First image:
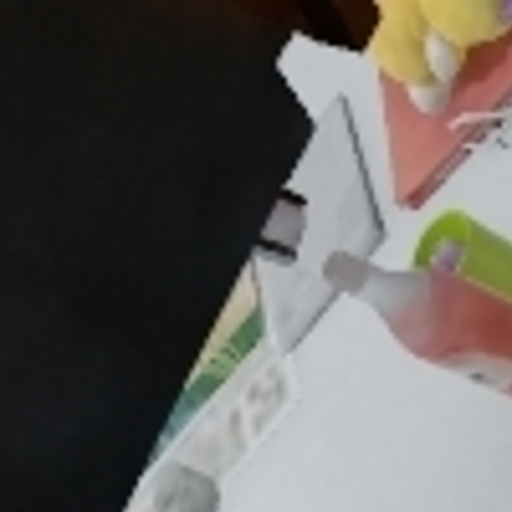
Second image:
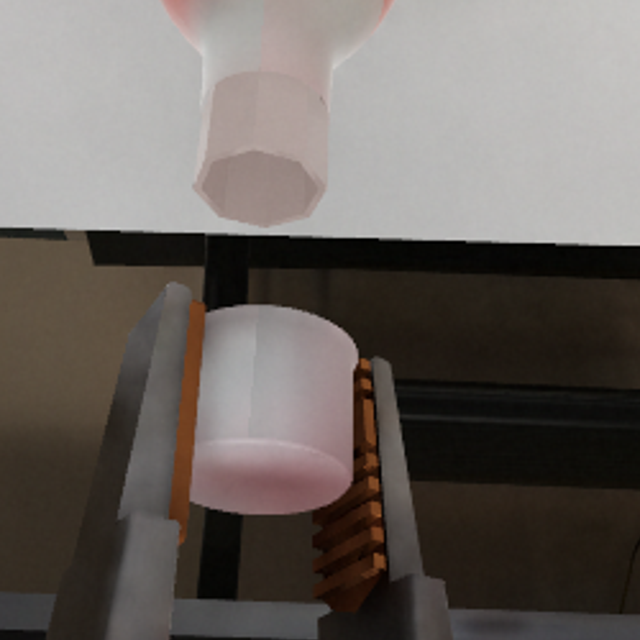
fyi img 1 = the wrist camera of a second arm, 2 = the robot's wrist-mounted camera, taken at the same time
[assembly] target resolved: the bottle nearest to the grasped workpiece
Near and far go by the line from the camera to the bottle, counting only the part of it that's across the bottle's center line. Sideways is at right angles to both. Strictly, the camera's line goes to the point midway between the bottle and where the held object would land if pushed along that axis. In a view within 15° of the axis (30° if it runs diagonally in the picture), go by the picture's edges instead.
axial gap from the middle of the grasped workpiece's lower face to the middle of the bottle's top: 30.4 mm
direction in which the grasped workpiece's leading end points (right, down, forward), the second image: [0.02, -0.81, 0.58]
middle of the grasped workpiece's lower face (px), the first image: (294, 231)
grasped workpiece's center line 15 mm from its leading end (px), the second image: (259, 438)
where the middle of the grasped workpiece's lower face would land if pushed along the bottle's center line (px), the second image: (274, 212)
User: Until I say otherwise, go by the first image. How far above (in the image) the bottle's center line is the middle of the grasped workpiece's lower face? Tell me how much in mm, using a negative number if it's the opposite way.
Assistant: 7.4
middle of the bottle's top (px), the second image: (259, 189)
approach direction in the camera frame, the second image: [0.02, -0.86, 0.51]
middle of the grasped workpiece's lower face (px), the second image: (265, 357)
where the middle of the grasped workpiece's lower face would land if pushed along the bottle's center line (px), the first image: (338, 254)
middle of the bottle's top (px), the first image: (332, 264)
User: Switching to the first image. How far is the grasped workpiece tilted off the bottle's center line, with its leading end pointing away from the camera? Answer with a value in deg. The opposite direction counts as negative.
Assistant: -2
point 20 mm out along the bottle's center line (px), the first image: (303, 249)
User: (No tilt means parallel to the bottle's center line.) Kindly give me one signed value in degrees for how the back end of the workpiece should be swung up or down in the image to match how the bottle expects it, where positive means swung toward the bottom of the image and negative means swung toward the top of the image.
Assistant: -4°
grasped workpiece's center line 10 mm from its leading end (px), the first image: (279, 224)
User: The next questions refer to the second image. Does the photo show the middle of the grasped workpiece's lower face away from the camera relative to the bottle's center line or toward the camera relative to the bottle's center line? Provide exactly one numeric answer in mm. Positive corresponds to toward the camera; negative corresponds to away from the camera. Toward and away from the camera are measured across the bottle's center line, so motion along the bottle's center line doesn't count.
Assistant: -6.9
